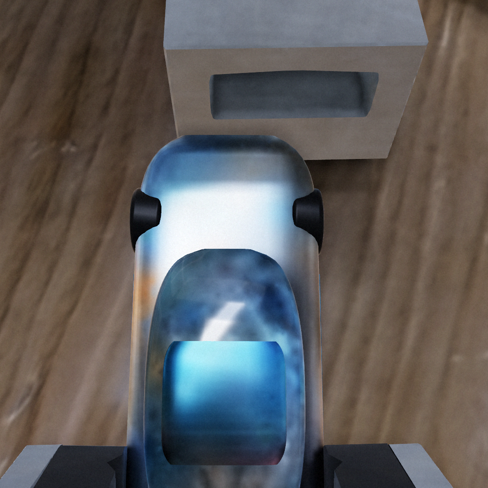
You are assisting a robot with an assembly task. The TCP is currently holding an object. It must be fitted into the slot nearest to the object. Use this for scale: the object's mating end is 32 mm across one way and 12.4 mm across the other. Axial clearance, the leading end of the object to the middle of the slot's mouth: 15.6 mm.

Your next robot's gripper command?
Swing the object's tail end 3° to the right and 17° toward the viewer, pivoting on its leading end. Move the object 12.4 mm to the right and 7.5 mm away from the viewer. Then slide it straight in.

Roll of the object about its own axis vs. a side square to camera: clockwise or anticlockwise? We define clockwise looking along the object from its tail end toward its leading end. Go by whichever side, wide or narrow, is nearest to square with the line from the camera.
anticlockwise
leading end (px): [228, 135]
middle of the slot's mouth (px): [292, 95]
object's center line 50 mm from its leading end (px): [225, 433]
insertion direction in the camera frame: [-0.03, -0.87, 0.49]
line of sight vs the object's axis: 67°
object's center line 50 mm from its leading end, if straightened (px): [233, 428]
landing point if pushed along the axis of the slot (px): [227, 71]
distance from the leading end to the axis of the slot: 14.5 mm
